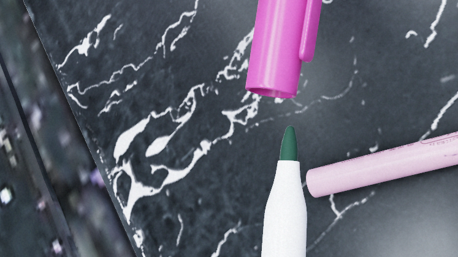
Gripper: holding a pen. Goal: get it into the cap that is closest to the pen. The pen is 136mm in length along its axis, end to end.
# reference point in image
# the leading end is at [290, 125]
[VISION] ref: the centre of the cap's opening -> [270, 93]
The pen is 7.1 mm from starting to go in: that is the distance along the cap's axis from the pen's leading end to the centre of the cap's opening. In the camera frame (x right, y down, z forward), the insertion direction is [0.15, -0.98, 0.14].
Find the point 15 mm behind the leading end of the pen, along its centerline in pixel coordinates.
[286, 204]
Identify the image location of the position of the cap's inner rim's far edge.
[270, 96]
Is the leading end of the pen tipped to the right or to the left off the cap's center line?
left
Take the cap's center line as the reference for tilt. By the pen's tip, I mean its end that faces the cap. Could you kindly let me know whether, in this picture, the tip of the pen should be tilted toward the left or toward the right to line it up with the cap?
The tip should be tilted toward the right.
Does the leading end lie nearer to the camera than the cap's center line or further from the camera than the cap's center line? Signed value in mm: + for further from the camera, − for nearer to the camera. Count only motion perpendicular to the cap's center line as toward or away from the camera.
-9.1
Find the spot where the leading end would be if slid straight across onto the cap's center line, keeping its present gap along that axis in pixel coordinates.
[265, 126]
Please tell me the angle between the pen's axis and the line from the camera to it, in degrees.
83
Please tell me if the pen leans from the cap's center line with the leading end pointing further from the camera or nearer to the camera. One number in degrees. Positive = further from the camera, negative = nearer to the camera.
+1
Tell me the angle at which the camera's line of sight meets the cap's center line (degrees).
81
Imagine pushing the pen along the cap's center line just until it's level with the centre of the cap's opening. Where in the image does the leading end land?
[296, 89]
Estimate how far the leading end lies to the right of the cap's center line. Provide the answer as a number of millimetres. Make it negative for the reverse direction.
+4.9
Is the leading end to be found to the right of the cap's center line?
yes
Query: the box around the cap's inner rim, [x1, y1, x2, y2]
[248, 88, 292, 97]
